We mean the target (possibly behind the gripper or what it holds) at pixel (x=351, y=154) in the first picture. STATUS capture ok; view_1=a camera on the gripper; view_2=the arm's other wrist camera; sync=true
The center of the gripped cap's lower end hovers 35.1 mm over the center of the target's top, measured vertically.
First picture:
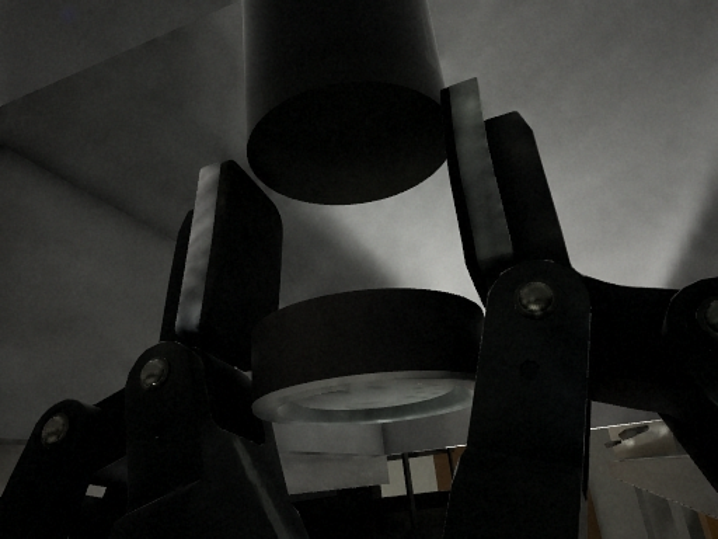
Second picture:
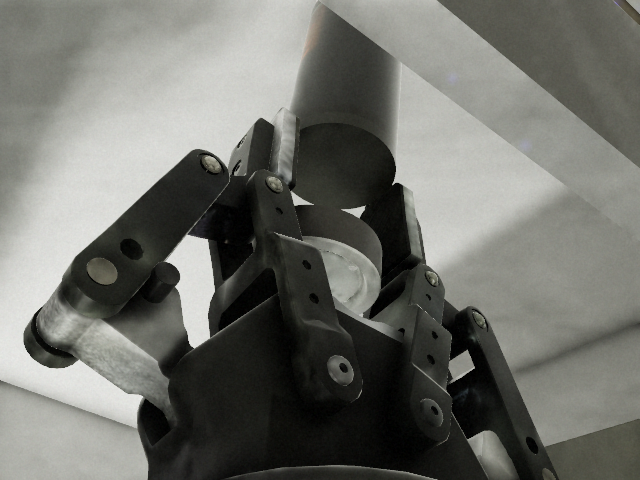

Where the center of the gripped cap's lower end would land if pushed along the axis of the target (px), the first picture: [349, 164]
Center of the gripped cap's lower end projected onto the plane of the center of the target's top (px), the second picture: [327, 171]
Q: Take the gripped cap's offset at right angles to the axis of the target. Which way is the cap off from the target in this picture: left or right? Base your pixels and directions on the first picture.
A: left
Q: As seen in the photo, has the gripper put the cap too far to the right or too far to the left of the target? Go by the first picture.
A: It has put it too far to the left.
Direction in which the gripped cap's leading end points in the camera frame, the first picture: [-0.08, -0.91, 0.41]
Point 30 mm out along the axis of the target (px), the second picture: [327, 236]
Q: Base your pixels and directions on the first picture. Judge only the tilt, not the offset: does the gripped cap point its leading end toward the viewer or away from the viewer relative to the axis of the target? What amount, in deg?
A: Away, 2 degrees
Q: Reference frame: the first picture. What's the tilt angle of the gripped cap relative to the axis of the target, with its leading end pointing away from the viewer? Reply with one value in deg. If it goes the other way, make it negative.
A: 2
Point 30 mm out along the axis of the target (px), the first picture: [368, 298]
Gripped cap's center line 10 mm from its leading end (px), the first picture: [373, 388]
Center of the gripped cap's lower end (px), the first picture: [368, 331]
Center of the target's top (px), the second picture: [336, 169]
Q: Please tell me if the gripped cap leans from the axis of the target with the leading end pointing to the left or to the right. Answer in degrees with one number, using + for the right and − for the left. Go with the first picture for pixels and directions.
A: 1
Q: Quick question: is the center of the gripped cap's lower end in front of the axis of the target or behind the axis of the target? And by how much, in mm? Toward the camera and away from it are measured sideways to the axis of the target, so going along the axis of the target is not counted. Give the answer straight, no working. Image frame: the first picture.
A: Behind, 3 mm
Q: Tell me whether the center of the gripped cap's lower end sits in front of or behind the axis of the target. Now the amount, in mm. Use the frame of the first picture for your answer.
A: Behind, 3 mm
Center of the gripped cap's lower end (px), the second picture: [316, 251]
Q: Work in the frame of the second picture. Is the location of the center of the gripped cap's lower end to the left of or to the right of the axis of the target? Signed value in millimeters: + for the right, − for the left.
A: -3
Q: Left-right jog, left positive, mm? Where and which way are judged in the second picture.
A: -3 mm
